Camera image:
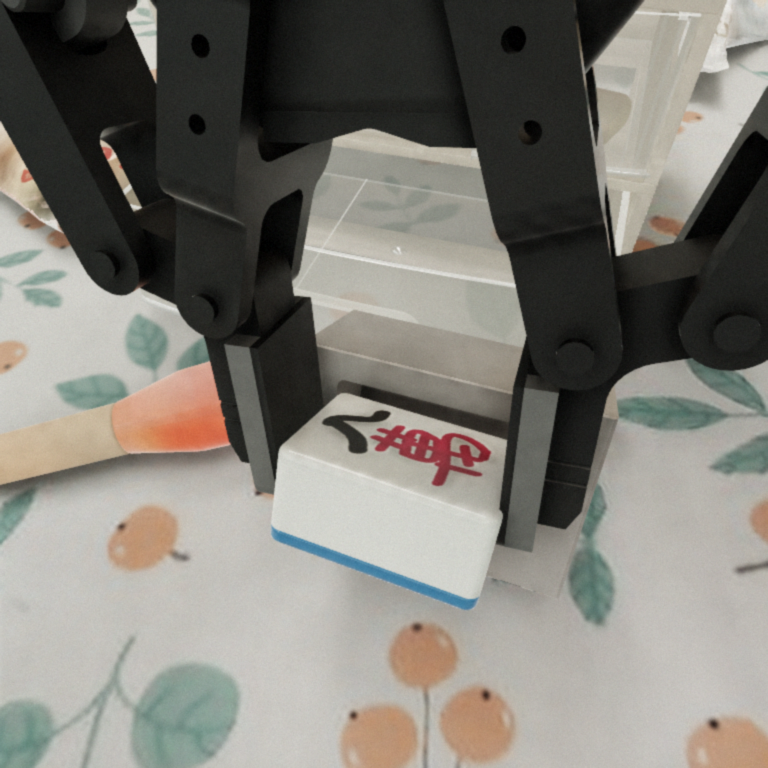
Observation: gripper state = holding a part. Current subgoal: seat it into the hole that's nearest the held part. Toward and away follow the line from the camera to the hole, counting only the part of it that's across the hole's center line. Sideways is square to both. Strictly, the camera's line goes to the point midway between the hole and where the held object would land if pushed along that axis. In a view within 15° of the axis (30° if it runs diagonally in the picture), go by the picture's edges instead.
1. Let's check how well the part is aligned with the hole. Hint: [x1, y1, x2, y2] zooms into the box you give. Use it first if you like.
[290, 290, 640, 640]
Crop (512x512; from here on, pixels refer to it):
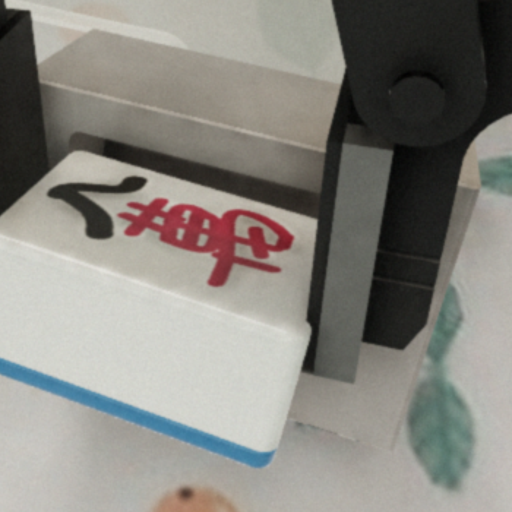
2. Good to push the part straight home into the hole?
Not yet. Move the part 1 mm left and 1 mm toward the camera. Then push it straight in.
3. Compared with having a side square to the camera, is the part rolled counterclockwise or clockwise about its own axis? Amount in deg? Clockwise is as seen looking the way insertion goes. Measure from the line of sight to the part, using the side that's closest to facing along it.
Counterclockwise, 16°
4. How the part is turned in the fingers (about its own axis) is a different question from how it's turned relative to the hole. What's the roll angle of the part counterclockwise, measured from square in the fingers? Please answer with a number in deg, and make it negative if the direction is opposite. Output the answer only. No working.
-7
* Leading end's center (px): (188, 241)
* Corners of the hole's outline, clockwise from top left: (70, 129), (342, 199), (310, 324), (57, 249)
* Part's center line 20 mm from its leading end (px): (151, 304)
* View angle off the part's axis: 31°
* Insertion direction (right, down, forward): [0.31, -0.34, 0.89]
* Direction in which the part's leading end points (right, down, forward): [0.31, -0.33, 0.89]
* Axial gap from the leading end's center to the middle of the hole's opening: 2 mm
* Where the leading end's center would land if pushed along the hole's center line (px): (191, 235)
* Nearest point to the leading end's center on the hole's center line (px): (186, 232)
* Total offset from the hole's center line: 2 mm
